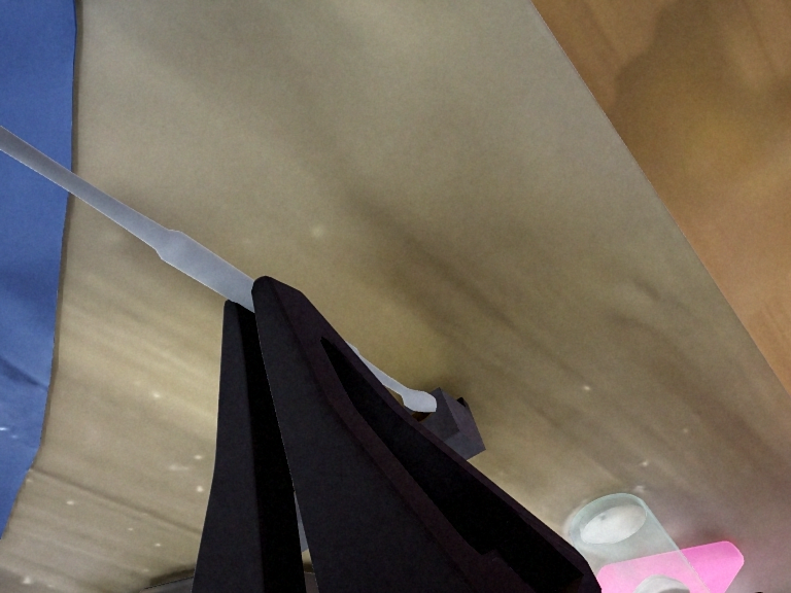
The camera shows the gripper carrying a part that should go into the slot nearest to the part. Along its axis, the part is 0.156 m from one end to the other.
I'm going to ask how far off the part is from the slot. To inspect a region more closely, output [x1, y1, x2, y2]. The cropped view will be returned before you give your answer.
[380, 330, 520, 470]
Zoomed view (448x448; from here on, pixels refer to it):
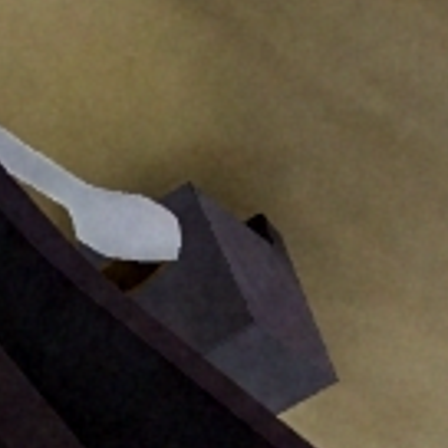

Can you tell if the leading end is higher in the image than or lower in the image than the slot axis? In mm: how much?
1.8 mm lower
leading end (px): [175, 257]
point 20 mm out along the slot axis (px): [34, 215]
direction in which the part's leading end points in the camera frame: [0.45, 0.41, 0.80]
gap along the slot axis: 7.7 mm
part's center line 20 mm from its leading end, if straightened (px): [82, 194]
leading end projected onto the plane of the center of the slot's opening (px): [206, 279]
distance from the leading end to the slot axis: 8.7 mm
